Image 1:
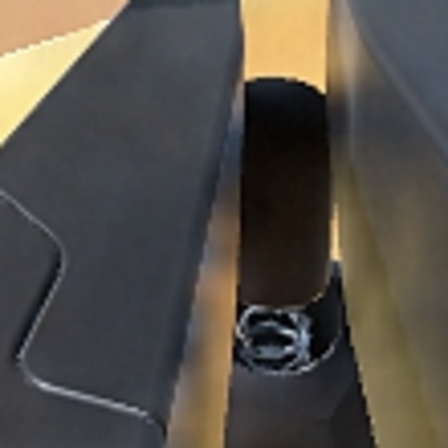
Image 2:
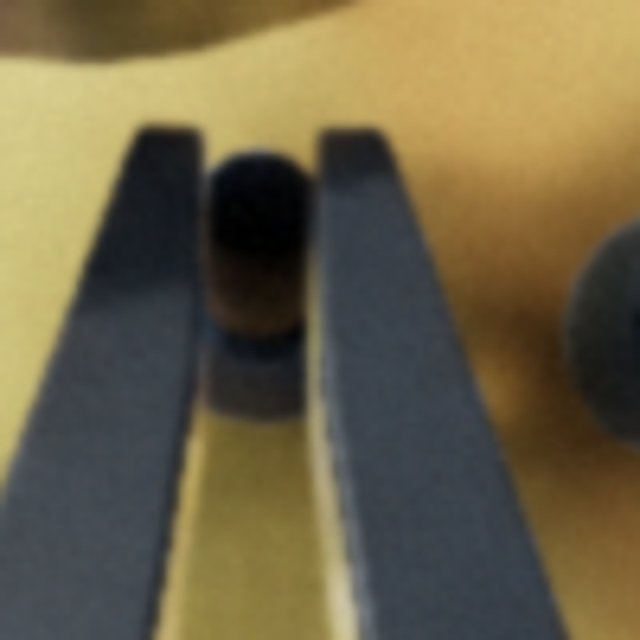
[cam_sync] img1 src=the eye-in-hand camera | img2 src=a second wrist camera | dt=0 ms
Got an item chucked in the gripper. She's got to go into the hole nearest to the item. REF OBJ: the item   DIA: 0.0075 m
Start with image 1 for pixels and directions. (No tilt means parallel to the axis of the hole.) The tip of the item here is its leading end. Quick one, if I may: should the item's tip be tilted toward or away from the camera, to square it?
Away
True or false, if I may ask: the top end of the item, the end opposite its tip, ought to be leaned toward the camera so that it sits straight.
True
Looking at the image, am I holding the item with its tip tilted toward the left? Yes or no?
Yes
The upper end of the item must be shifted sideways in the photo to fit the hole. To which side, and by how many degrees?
Left, 4°
